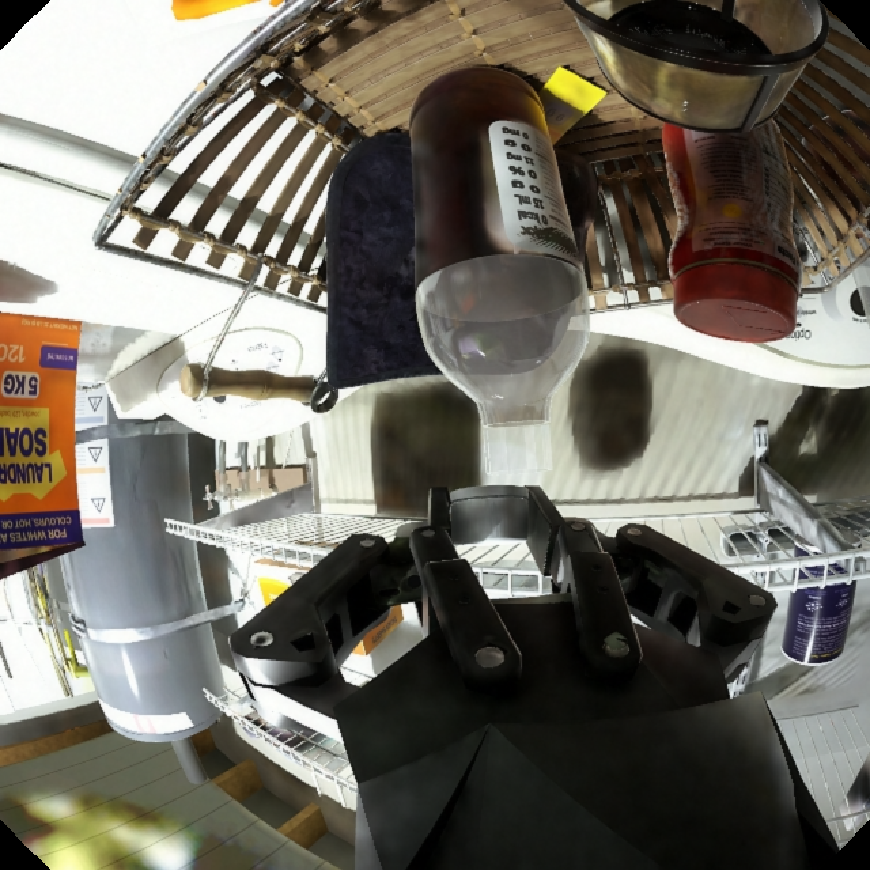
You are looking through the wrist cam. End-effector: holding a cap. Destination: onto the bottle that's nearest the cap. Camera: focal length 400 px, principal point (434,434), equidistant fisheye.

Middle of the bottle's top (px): (518,471)
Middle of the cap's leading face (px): (488,492)
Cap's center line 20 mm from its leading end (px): (491,542)
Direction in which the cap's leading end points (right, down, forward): [-0.03, -0.95, 0.30]
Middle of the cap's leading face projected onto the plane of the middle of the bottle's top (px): (487,473)
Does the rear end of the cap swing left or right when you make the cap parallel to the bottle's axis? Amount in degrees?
0 deg
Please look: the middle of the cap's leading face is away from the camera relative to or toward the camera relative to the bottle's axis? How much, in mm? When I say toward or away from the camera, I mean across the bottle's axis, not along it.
Can't tell exactly from this view: probably between 4.0 mm toward and 25.0 mm away. A closer look or another angle would help.
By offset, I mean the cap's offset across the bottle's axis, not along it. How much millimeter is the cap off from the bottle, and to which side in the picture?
12.1 mm to the left
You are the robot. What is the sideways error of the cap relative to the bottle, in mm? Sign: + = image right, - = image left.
-12.1 mm
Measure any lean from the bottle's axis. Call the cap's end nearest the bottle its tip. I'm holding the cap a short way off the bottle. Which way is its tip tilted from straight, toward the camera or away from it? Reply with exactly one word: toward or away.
away
